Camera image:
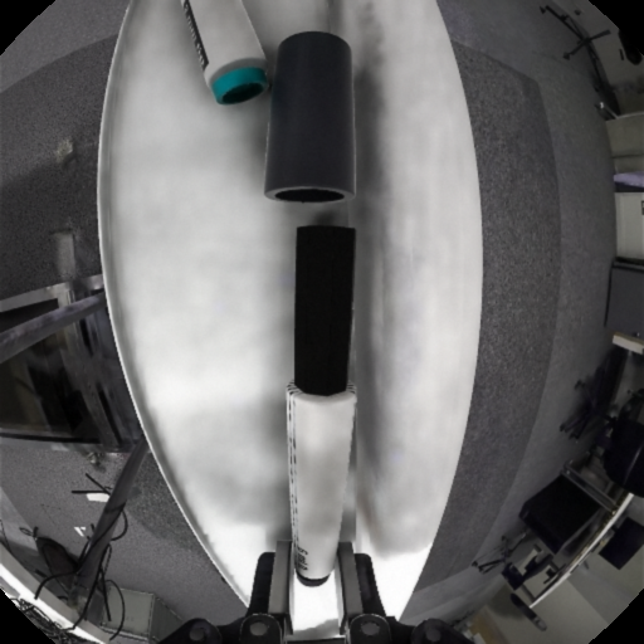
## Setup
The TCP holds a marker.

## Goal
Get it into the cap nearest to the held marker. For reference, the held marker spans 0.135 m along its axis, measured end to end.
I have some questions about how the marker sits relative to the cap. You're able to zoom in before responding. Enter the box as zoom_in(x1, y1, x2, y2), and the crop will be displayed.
zoom_in(190, 90, 470, 370)
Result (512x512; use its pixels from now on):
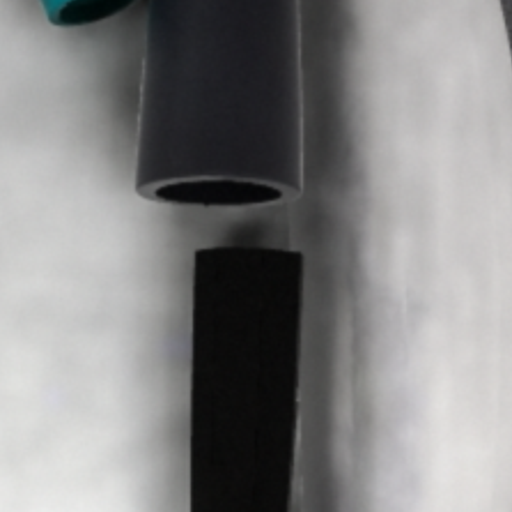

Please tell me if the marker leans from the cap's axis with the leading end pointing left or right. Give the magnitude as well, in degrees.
right, 1°

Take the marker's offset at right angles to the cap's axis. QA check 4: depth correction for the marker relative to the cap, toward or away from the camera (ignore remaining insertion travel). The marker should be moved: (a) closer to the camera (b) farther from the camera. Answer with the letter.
a

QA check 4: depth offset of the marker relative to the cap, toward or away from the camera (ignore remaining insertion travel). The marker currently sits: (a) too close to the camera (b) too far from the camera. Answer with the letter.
b
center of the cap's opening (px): (218, 190)
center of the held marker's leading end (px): (250, 252)
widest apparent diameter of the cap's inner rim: 128 px
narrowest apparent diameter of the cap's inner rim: 25 px
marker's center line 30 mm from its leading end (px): (242, 484)
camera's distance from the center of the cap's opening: 6.5 cm
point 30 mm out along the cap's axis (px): (214, 435)
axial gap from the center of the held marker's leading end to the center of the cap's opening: 7.4 mm
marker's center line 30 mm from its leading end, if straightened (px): (245, 484)
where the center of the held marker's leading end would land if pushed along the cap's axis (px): (251, 195)
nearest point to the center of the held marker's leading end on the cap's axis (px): (217, 250)
